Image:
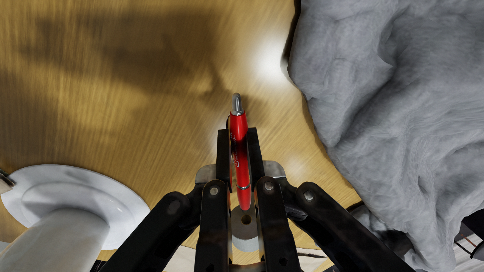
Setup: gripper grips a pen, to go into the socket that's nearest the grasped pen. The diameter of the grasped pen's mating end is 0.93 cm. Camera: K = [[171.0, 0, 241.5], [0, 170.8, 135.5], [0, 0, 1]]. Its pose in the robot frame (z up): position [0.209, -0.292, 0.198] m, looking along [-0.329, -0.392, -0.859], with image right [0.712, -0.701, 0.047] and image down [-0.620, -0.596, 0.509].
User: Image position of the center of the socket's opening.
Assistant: (246,219)
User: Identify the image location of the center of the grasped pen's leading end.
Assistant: (245,212)
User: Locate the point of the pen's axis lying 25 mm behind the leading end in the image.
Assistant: (244,200)
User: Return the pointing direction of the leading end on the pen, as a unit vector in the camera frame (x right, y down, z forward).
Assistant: [0.05, 0.78, 0.62]
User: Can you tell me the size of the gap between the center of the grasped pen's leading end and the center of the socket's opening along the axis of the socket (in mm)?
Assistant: 4.6
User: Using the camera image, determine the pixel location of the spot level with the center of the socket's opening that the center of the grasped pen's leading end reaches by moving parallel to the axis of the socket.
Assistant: (246,215)
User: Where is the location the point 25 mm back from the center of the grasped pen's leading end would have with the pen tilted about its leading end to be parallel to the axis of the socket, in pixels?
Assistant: (242,197)
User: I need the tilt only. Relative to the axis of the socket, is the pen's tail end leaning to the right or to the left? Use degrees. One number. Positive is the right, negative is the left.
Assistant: 3
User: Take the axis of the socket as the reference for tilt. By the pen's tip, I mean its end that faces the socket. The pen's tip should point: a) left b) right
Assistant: b
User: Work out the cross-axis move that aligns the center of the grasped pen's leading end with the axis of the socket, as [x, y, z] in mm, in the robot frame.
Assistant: [0.0, 0.0, 4.7]
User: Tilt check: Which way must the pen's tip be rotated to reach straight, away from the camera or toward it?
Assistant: The tip must be rotated 8° toward the camera.
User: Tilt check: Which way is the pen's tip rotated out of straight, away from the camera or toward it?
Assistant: The tip is rotated 8° away from the camera.
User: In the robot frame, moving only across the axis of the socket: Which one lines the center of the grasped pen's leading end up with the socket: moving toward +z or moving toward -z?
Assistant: +z
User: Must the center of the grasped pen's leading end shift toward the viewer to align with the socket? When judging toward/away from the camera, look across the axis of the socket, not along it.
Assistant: Yes
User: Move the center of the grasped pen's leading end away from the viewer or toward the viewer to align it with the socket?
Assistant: Toward
